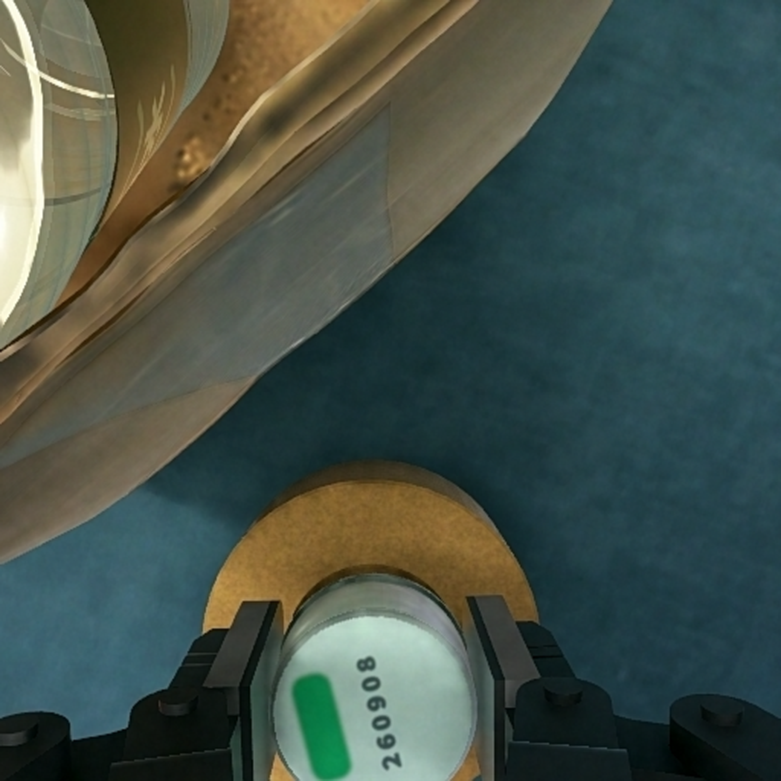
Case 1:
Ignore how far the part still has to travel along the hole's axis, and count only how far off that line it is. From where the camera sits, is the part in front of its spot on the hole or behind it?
in front

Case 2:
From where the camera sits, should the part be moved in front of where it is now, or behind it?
behind
